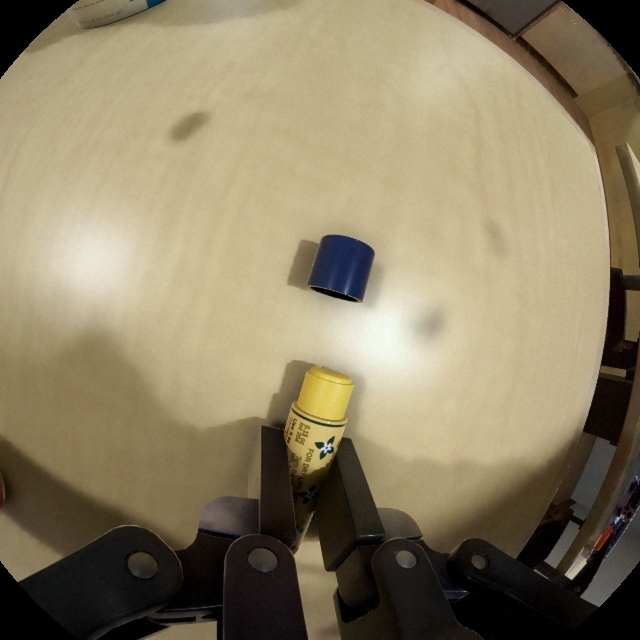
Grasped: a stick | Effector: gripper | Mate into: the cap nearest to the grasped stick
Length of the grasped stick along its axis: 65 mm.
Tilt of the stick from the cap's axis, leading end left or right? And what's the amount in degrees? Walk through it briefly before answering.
Leading end at (332, 372)
30 mm back along its center line: (302, 466)
If it were straight, that would be at (302, 465)
The difference has a component of 0.1 px left
At about 3.38 px/mm, that's 0.1 / 3.38 = 0.0 mm
Its rear end leans asin(0.0 / 30) = 0° that way
So: 0°
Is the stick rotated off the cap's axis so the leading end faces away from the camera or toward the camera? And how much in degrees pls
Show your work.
If it were straight, the stick would be seen about 99° from end-on
It's seen about 98° from end-on
Its rear end leans 99 - 98 = 1° toward the camera, so its leading end points away from the camera
So: away, 1°
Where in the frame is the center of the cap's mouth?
(334, 294)
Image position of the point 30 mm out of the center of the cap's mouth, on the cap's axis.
(303, 400)
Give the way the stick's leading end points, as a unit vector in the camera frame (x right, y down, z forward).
[0.28, -0.96, 0.03]
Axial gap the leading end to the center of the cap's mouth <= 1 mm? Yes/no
no
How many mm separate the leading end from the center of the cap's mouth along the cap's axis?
20.4 mm
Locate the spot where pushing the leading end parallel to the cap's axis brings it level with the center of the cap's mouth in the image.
(353, 300)
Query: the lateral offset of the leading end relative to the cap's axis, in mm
5.6 mm
